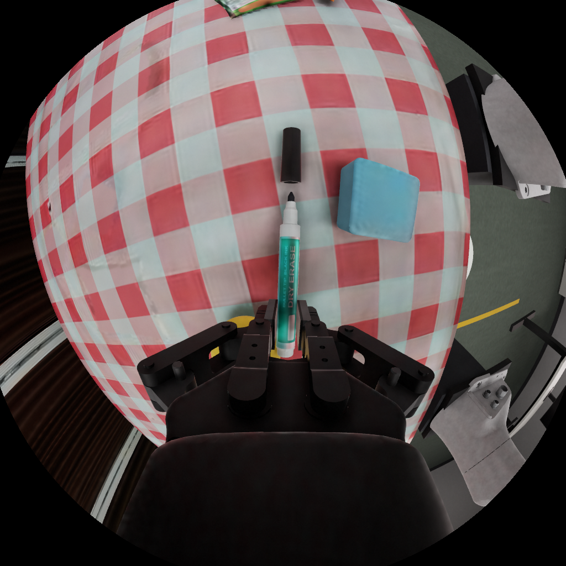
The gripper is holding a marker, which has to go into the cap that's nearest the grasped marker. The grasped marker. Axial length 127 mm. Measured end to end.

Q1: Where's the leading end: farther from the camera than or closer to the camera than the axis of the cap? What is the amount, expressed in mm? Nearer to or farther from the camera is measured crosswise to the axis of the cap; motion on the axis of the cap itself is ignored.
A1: Unclear from this view: somewhere between 9.0 mm closer and 18.0 mm farther. A closer look or another angle would help.
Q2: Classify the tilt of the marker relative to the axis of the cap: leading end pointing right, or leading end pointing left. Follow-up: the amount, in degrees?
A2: right, 0.4 degrees
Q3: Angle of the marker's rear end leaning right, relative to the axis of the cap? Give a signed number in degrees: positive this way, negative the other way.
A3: -0.4
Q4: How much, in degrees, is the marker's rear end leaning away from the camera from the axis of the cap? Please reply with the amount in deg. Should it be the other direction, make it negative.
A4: -14.2
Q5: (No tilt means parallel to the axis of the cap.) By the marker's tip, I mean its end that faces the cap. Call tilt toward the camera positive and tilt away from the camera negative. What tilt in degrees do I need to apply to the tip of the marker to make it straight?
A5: +14.2°
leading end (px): [291, 191]
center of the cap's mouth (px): [290, 182]
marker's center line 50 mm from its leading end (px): [289, 257]
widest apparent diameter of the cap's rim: 14 px
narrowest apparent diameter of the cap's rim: 2 px
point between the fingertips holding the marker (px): [286, 315]
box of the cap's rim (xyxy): [283, 181, 297, 183]
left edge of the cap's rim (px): [283, 182]
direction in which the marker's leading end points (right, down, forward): [0.04, -0.99, -0.11]
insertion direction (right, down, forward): [0.02, -0.94, -0.35]
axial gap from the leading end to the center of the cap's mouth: 7.8 mm
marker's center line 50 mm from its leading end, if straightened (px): [289, 255]
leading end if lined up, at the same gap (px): [290, 192]
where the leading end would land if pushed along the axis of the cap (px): [291, 182]
